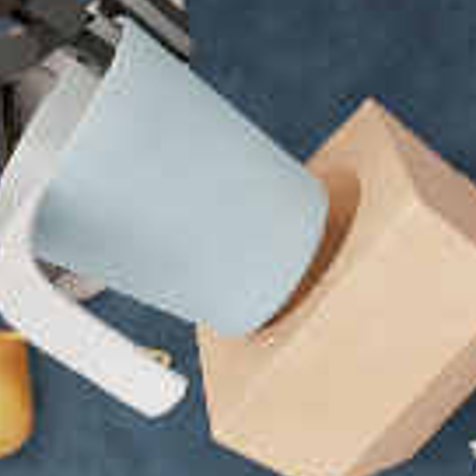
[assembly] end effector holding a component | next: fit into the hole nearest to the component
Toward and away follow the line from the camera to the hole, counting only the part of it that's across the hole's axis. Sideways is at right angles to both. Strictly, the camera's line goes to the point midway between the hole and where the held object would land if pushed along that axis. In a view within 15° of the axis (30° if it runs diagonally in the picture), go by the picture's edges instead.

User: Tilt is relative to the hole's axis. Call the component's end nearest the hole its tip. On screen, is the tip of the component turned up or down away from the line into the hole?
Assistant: up
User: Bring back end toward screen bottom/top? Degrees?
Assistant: Toward screen top, 2°
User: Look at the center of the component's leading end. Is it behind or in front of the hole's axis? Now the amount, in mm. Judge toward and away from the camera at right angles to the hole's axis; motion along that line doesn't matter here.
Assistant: Hard to tell from this view: somewhere between 10 mm in front and 4 mm behind. I'd look again from closer, or from another side.
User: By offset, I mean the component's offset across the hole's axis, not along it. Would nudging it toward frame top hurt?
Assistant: No
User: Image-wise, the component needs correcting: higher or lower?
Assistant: Higher
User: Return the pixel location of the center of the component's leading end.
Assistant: [272, 258]
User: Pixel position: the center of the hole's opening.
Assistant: [295, 246]
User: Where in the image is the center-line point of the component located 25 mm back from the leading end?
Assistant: [221, 227]
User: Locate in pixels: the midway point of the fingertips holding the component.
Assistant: [159, 59]
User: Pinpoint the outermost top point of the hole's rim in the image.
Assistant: [350, 168]
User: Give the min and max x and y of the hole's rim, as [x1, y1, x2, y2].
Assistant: [237, 166, 361, 330]
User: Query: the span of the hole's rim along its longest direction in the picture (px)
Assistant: 191
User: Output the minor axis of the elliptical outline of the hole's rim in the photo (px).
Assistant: 74
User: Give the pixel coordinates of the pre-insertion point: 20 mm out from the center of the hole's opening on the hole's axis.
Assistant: [257, 219]
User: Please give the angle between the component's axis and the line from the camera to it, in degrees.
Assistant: 65
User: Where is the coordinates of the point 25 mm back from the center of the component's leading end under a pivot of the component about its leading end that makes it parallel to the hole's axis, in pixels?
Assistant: [222, 224]
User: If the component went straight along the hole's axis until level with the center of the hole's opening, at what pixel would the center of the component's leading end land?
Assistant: [288, 268]
